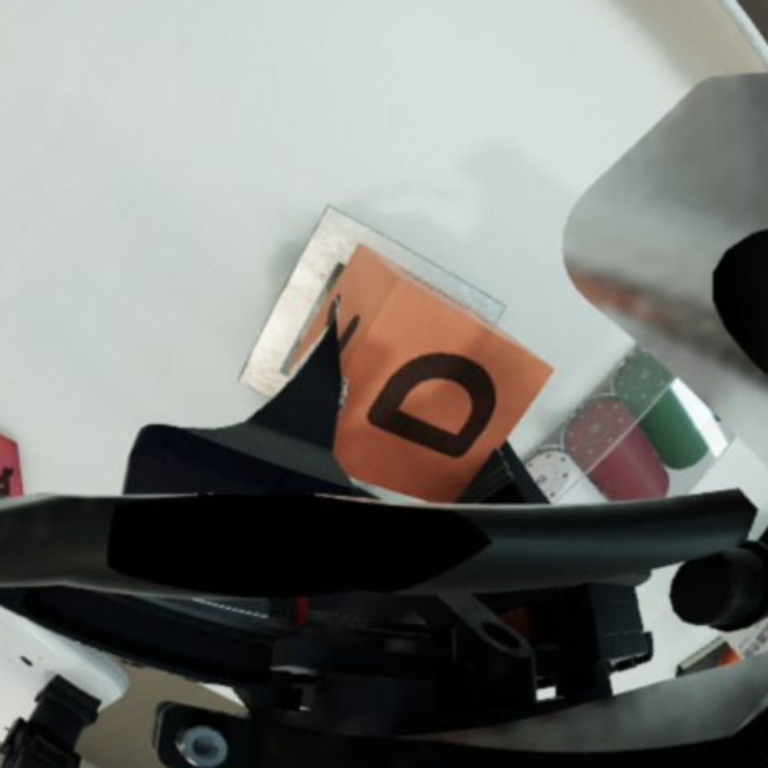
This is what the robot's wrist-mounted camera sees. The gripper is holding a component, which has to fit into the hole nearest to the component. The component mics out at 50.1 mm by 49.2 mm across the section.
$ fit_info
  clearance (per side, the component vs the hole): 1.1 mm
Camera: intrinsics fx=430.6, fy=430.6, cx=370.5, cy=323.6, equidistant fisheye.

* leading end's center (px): (385, 338)
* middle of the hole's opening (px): (364, 349)
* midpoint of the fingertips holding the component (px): (394, 361)
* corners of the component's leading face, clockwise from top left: (359, 241), (477, 310), (406, 419), (287, 367)
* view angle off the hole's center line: 14°
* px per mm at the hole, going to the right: 2.5
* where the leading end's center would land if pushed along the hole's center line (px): (381, 326)
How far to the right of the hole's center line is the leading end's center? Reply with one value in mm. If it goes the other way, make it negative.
6.8
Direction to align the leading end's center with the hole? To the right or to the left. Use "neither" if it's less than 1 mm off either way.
left
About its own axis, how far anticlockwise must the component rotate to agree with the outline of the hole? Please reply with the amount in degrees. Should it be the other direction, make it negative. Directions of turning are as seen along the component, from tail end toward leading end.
1
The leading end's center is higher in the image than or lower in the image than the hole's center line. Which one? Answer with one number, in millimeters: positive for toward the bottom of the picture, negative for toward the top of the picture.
-9.0
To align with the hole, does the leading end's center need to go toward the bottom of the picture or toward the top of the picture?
down
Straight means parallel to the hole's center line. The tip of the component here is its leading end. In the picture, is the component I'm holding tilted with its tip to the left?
Yes
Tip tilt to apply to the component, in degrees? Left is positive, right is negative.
-9°
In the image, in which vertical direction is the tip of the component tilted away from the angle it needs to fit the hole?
Up
